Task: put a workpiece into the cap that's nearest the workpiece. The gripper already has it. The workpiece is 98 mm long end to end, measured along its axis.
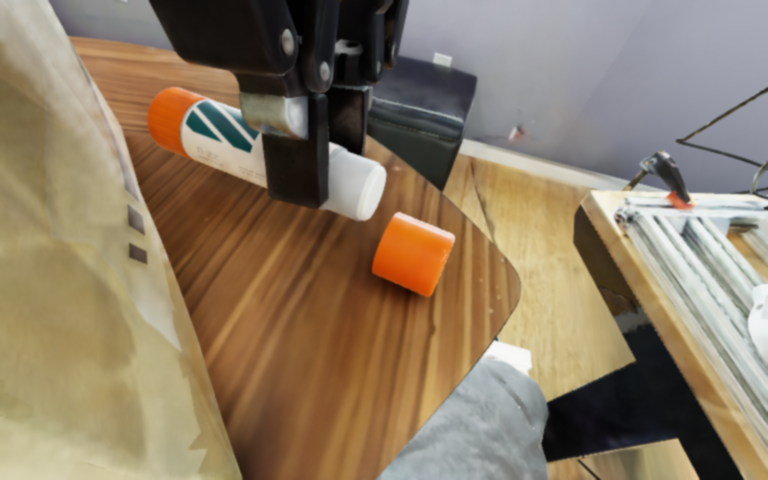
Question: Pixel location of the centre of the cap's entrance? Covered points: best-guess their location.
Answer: (386, 242)

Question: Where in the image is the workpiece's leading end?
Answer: (376, 195)

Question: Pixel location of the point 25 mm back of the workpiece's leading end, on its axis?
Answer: (320, 174)

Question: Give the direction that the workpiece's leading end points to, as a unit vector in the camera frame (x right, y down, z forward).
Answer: [0.92, 0.36, -0.15]

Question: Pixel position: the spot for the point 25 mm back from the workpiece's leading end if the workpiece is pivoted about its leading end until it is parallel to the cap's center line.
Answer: (321, 173)

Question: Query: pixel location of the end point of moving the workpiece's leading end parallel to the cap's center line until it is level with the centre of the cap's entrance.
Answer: (399, 204)

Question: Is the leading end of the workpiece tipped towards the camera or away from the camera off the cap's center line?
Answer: away

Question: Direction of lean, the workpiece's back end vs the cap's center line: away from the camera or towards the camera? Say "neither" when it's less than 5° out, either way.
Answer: neither

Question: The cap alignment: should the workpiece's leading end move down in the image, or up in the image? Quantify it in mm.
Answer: 16 mm down

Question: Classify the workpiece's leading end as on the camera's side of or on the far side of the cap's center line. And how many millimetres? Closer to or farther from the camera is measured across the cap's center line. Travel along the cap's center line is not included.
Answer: Hard to tell from this view: probably between 10 mm to the camera's side and 0 mm. A closer look or another angle would help.

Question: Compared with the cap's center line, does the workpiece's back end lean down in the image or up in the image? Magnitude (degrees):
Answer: 1° down

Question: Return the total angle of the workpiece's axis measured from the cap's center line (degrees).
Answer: 2
